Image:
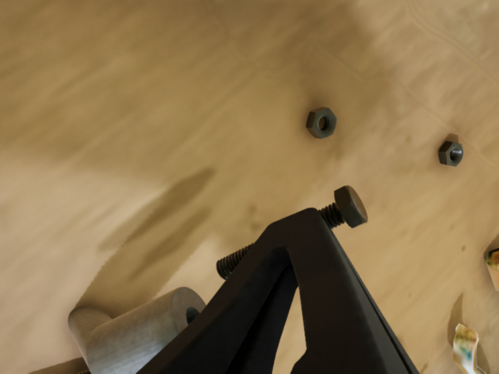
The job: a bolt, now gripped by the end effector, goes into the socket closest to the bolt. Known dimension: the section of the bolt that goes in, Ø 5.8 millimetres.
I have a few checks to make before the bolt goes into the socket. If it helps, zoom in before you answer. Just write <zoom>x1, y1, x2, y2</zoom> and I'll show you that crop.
<zoom>120, 224, 270, 374</zoom>
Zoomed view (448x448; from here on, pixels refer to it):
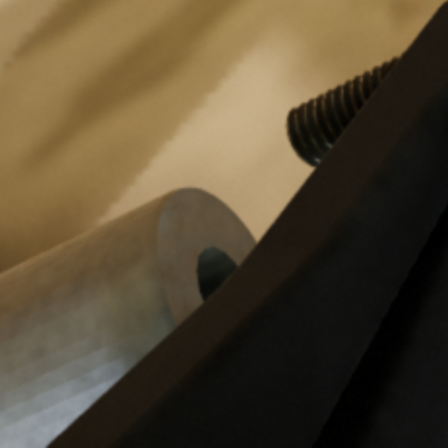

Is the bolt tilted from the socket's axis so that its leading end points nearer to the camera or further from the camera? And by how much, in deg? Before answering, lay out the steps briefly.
If it were straight, the bolt would be seen about 67° from end-on
It's seen about 63° from end-on
Its tail end leans 67 - 63 = 4° nearer to the camera, so its leading end points further from the camera
=> 4° further

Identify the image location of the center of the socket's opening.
(226, 293)

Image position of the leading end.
(302, 139)

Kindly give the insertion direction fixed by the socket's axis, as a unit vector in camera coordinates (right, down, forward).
[-0.85, 0.45, 0.29]

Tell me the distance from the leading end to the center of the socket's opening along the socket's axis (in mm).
13.1

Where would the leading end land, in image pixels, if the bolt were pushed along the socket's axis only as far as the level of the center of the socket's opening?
(184, 196)
